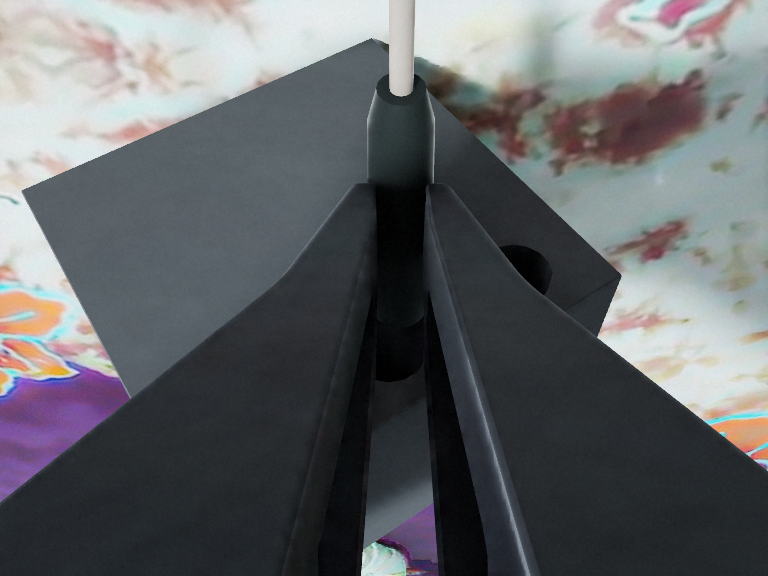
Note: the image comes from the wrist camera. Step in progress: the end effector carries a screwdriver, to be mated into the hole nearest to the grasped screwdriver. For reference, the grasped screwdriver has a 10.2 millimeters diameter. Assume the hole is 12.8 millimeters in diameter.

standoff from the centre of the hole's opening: 2 mm
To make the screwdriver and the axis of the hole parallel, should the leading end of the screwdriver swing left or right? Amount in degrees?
0 degrees
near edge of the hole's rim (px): [389, 382]
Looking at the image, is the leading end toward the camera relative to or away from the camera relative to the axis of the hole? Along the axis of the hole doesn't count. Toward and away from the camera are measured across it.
away
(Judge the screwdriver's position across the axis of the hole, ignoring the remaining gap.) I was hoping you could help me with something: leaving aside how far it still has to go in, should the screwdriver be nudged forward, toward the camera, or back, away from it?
forward
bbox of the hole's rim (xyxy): [350, 315, 427, 382]
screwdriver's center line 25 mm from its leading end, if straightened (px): [398, 214]
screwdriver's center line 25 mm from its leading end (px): [399, 217]
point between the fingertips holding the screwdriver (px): [400, 219]
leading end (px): [399, 309]
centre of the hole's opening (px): [388, 348]
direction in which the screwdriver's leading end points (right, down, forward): [0.01, 0.56, 0.83]
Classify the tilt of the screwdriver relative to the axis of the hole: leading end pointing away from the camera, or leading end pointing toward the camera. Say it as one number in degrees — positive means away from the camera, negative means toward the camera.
1
